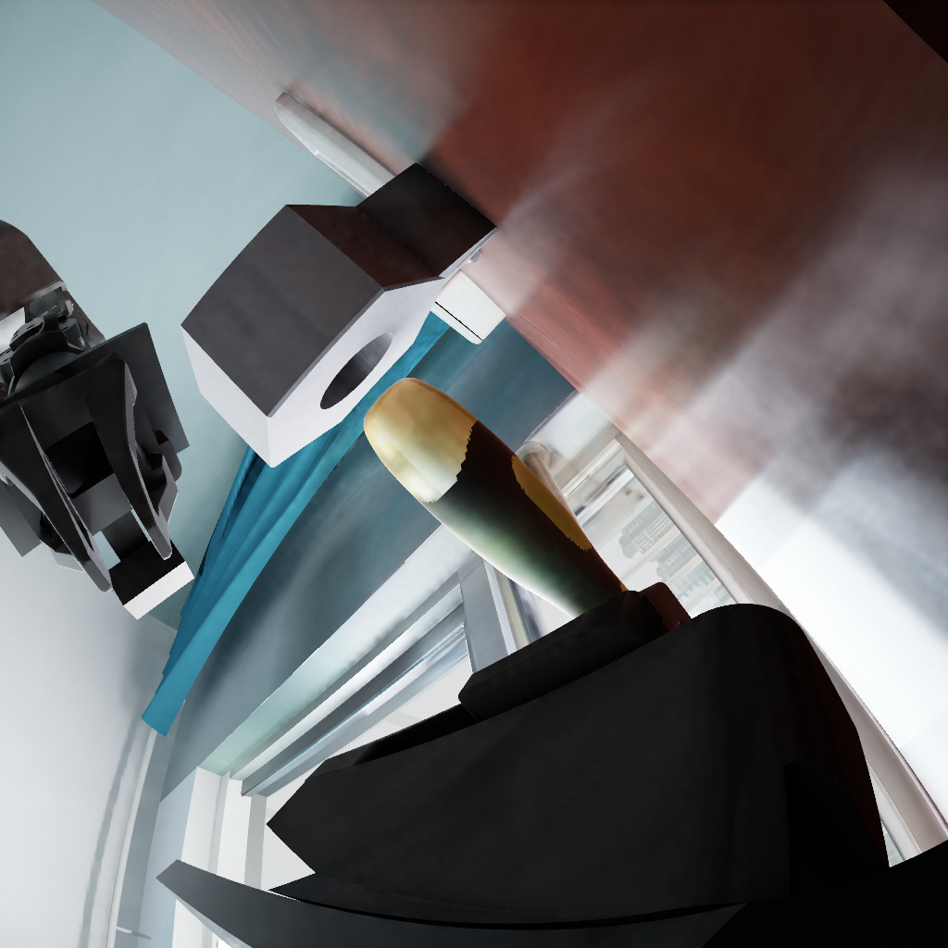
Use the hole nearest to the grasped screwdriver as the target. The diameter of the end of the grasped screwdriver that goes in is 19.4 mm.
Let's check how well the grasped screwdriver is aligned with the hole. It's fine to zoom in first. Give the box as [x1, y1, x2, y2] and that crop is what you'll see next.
[240, 280, 650, 690]
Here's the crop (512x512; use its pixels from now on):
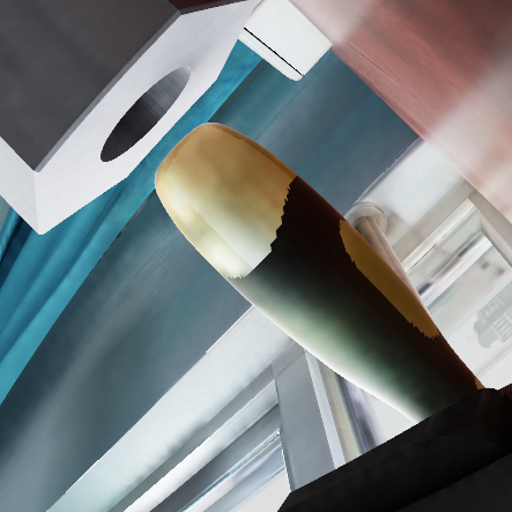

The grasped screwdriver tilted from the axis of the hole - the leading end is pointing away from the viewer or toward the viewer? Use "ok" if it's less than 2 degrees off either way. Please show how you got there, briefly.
Leading end at (175, 145)
50 mm back along its center line: (394, 349)
If it were straight, that would be at (394, 350)
The difference has a component of 1.4 px away from the viewer
At about 1.91 px/mm, that's 1.4 / 1.91 = 0.7 mm
Its back end leans asin(0.7 / 50) = 1° that way, so its leading end points toward the viewer
So: ok

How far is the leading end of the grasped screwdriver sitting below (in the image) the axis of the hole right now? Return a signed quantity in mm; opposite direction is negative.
0.4

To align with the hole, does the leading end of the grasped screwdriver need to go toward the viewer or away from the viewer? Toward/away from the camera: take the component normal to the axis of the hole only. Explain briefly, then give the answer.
Leading end at (175, 145), hole at (146, 114)
Gap along the axis ≈ 6.3 mm
Pushed straight in, it lands at (148, 120)
Its miss has a component of 5.3 px away from the viewer
Scale that way ≈ 1.43 px/mm
Offset = 5.3 / 1.43 = 3.7 mm
So: toward

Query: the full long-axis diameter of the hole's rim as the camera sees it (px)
129

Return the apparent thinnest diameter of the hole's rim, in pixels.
30

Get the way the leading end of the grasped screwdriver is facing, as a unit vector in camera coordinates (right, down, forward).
[-0.73, -0.68, -0.10]

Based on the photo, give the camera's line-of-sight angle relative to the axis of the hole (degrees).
76
